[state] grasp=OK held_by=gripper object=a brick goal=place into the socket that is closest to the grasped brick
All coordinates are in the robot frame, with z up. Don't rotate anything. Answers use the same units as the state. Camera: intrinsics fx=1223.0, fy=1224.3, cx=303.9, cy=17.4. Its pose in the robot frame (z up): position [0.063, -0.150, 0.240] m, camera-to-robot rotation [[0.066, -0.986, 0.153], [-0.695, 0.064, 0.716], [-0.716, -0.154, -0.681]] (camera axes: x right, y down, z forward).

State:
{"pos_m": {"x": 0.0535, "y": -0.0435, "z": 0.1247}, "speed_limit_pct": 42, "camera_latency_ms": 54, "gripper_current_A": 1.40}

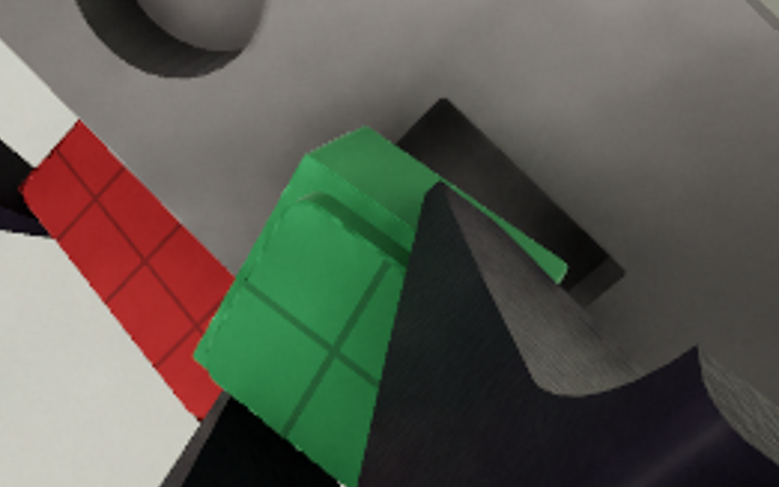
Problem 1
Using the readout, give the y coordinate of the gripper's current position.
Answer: -0.0435
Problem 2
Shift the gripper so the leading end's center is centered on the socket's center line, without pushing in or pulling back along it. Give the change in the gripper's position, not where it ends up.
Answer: {"x": -0.0017, "y": -0.0019, "z": -0.0016}
